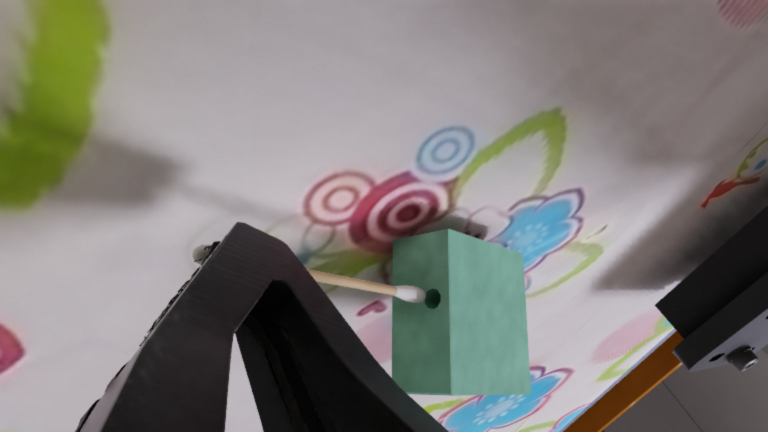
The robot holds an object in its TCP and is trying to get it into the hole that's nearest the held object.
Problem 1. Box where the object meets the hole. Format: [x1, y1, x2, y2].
[330, 220, 450, 340]
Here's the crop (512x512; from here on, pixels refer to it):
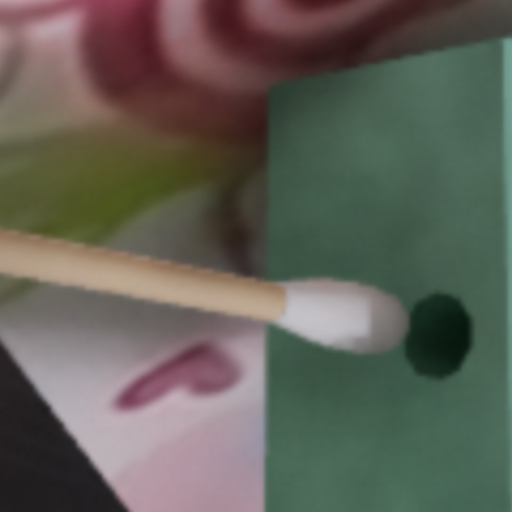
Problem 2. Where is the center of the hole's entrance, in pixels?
(437, 336)
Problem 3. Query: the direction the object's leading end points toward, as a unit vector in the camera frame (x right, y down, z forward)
[0.66, 0.22, 0.72]
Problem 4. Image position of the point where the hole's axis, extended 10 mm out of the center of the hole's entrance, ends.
(331, 316)
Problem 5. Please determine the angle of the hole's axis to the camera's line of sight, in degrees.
38
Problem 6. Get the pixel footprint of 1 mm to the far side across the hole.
13.1
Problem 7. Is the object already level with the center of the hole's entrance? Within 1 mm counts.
Yes
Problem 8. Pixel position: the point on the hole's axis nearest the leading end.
(435, 335)
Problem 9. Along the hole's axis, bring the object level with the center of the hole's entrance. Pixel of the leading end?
(402, 326)
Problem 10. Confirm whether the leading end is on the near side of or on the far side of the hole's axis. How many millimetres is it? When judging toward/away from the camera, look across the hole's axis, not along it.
2.8 mm to the far side
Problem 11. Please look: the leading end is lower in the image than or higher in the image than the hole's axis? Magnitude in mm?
0.2 mm higher
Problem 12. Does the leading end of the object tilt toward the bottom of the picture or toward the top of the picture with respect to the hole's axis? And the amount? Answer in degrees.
0 deg
